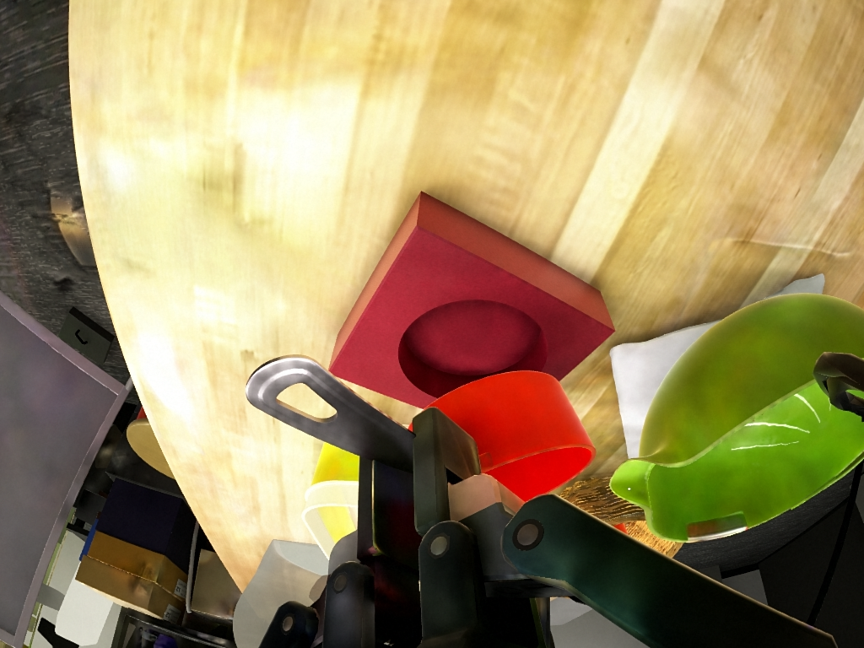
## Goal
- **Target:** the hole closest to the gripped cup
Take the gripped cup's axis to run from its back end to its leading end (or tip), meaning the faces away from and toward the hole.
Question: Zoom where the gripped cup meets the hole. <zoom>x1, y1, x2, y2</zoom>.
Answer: <zoom>340, 200, 630, 490</zoom>
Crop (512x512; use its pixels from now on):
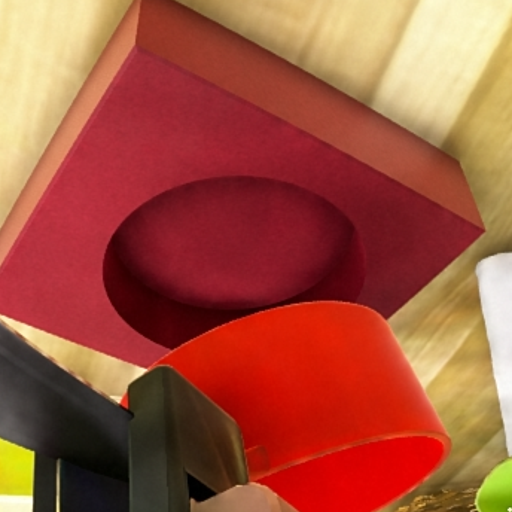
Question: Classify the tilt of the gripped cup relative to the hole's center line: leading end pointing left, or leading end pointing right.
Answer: left
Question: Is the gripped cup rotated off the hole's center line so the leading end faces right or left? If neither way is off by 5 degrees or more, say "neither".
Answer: left
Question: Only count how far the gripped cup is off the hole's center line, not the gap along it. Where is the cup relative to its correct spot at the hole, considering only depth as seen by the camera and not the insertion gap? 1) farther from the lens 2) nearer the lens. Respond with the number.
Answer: 2
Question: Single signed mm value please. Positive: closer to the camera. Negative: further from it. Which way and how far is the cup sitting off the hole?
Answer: 1.2
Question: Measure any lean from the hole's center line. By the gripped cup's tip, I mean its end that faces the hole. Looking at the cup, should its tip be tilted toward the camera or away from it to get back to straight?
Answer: away
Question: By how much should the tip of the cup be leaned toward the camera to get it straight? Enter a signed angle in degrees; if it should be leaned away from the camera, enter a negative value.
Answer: -10°
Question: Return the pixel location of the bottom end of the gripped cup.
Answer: (254, 383)
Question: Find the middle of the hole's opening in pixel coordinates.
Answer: (234, 279)
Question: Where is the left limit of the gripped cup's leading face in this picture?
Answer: (115, 424)
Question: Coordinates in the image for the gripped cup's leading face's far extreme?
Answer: (249, 437)
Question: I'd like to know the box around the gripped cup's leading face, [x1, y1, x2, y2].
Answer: [114, 297, 387, 448]
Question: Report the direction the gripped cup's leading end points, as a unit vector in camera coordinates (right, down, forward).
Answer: [-0.26, -0.75, 0.61]
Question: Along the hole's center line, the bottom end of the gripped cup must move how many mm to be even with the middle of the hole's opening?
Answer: 36.3 mm
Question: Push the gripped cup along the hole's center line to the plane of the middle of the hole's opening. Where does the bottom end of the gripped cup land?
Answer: (248, 275)
